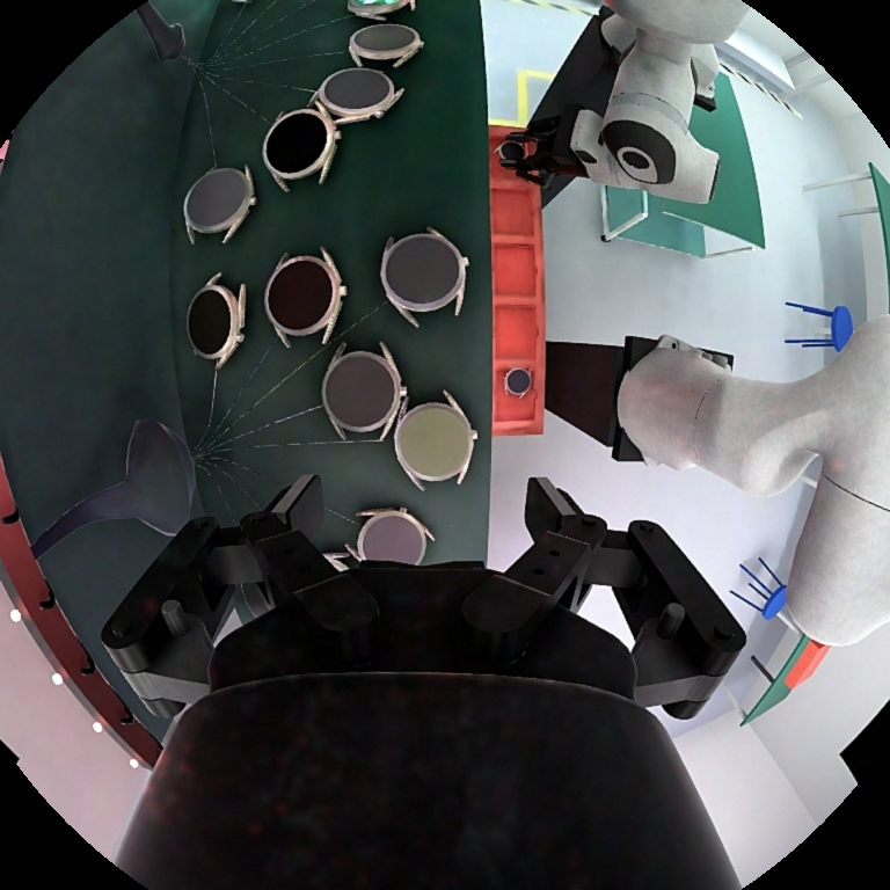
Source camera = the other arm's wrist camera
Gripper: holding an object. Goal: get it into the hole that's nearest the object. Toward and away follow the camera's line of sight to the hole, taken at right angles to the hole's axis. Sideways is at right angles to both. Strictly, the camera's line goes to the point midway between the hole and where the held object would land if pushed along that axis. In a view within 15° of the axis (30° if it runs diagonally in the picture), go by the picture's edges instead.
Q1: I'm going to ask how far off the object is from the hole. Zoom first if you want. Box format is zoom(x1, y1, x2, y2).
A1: zoom(450, 80, 570, 200)
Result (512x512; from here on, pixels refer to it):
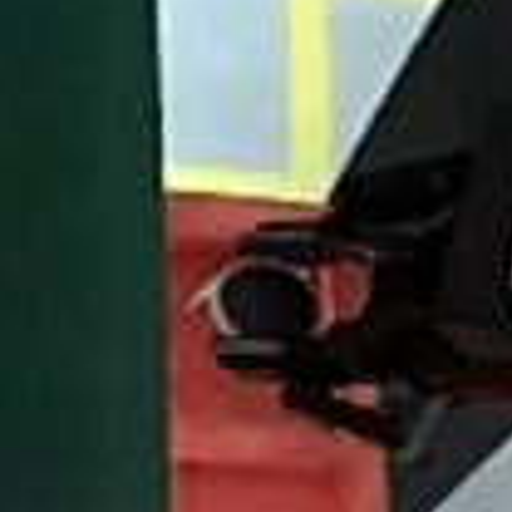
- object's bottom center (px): (262, 314)
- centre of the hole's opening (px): (249, 329)
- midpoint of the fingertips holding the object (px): (245, 300)
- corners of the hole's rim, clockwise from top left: (144, 233), (337, 252), (353, 432), (155, 415)
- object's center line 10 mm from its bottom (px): (269, 305)
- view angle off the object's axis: 31°
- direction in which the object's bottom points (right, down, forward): [-0.10, -0.31, 0.94]

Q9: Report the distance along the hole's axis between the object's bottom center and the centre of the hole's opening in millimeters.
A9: Can't tell exactly from this far: about 0 to 39 mm. A closer look would settle it.
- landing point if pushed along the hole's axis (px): (258, 323)

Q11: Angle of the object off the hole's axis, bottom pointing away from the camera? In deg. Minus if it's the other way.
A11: 1

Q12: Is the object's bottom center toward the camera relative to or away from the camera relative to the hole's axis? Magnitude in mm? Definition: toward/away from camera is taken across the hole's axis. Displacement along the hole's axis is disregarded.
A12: Hard to tell from this view: probably between 1.0 mm away and 13.0 mm away. A closer look or another angle would help.
